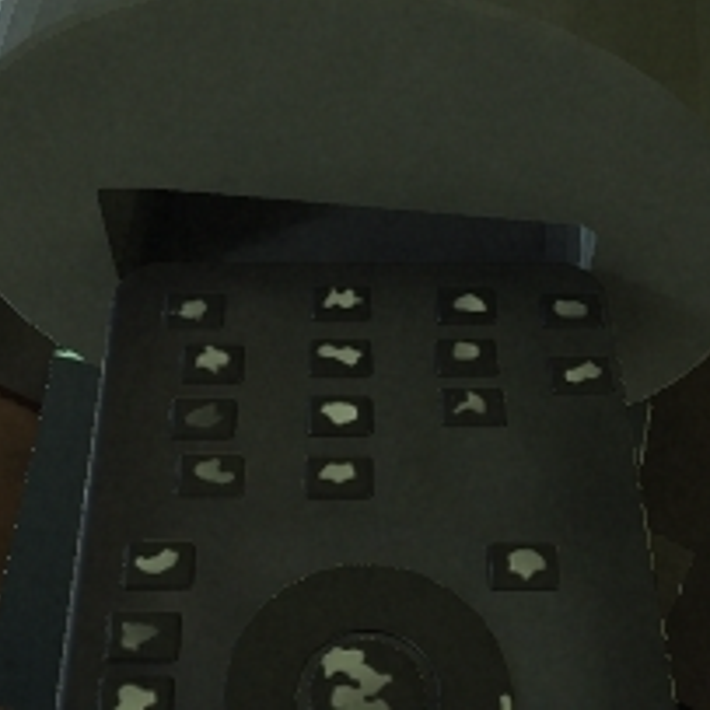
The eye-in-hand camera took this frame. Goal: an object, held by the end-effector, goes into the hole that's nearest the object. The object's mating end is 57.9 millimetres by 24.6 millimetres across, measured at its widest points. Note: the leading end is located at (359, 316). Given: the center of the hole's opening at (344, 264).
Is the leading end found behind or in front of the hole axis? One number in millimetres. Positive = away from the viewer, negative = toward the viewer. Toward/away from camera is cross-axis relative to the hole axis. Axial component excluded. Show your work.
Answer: Leading end at (359, 316), hole at (344, 264)
Gap along the axis ≈ 4.2 mm
Pushed straight in, it lands at (362, 288)
Its miss has a component of 20.9 px away from the viewer
Scale that way ≈ 4.34 px/mm
Offset = 20.9 / 4.34 = 4.8 mm
Answer: +4.8
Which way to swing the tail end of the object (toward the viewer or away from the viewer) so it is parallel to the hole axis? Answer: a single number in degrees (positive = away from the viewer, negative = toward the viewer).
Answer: +8
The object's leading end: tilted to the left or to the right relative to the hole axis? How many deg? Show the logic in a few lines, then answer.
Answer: Leading end at (359, 316)
30 mm back along its center line: (362, 531)
If it were straight, that would be at (330, 545)
The difference has a component of 29.0 px to the right
At about 9.05 px/mm, that's 29.0 / 9.05 = 3.2 mm
Its tail end leans asin(3.2 / 30) = 6° that way, so its leading end points to the left
Answer: 6 deg left
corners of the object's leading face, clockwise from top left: (132, 256), (587, 257), (565, 371), (150, 371)
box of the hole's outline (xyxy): [93, 182, 599, 339]
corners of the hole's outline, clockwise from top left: (93, 182), (599, 226), (572, 339), (122, 298)
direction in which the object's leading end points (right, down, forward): [-0.01, -0.73, 0.68]
